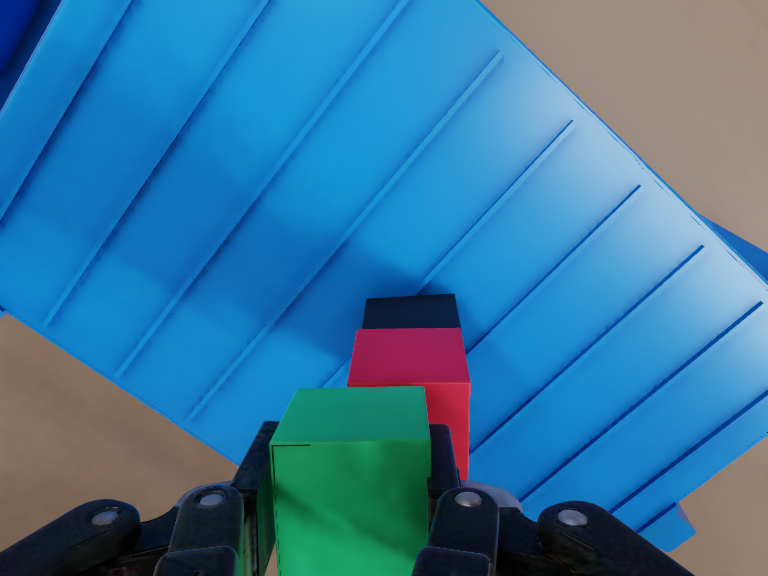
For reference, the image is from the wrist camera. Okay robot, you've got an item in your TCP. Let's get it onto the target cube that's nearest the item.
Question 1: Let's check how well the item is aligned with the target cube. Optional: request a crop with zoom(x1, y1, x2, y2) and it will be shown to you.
zoom(160, 156, 580, 576)
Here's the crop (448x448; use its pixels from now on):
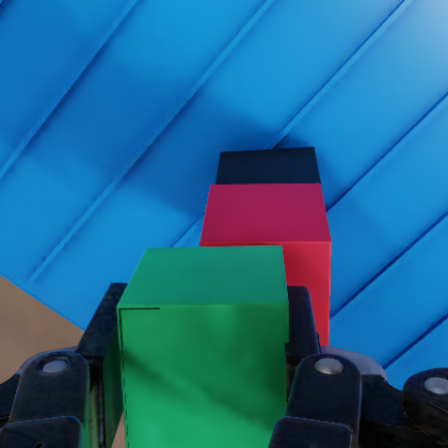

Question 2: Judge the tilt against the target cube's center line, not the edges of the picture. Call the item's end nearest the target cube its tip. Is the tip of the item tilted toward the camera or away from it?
away

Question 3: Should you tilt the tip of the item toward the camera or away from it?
toward

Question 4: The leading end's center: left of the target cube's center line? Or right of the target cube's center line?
Left

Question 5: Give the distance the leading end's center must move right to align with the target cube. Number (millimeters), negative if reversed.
13

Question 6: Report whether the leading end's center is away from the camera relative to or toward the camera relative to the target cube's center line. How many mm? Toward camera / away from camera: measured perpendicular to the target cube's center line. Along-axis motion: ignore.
Toward, 1 mm

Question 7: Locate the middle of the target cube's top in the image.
(266, 296)

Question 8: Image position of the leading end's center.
(215, 310)

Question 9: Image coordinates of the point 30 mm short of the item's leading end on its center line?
(207, 370)

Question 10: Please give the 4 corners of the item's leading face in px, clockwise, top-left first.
(145, 247), (281, 244), (284, 371), (152, 372)

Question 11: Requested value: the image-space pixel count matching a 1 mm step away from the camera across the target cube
3.0

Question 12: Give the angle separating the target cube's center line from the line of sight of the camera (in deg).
36.1°

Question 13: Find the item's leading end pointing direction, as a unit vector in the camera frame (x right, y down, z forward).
[0.03, -0.17, 0.99]

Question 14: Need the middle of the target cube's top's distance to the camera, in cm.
17.8 cm

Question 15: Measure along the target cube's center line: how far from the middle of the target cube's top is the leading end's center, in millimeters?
9 mm

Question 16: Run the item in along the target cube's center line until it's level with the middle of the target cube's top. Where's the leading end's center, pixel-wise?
(218, 290)

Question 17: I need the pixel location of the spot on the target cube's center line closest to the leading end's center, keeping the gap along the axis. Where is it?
(266, 317)
